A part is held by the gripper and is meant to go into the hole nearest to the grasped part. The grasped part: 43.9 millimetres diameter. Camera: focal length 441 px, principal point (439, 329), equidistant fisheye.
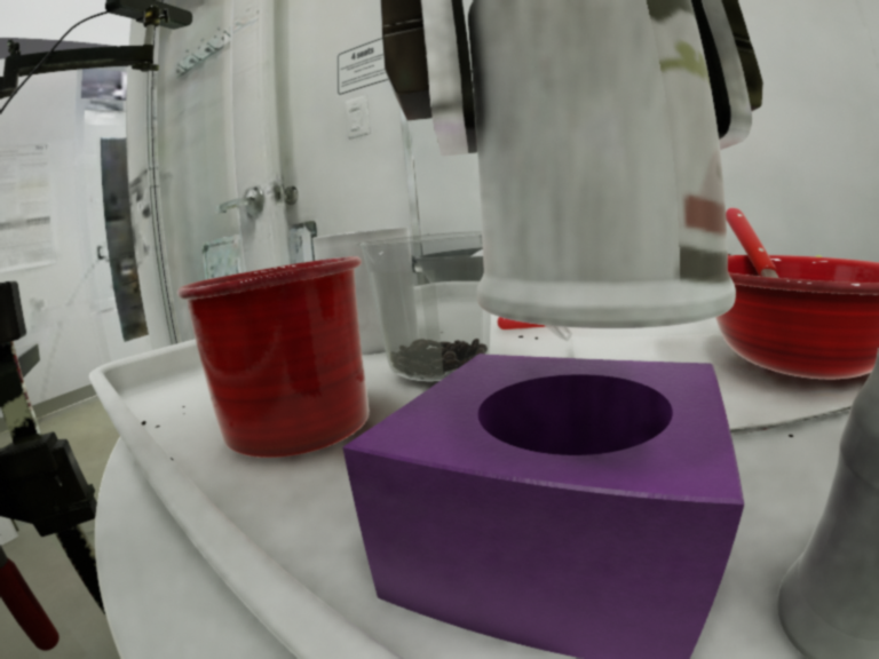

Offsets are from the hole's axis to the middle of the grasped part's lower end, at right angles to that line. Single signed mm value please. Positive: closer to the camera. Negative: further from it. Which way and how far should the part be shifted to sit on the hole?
-19.4

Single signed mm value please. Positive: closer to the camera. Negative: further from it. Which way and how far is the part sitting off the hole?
19.4

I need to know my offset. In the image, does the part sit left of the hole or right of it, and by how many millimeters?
Right of it, 6.3 mm

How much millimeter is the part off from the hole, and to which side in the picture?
6.3 mm to the right
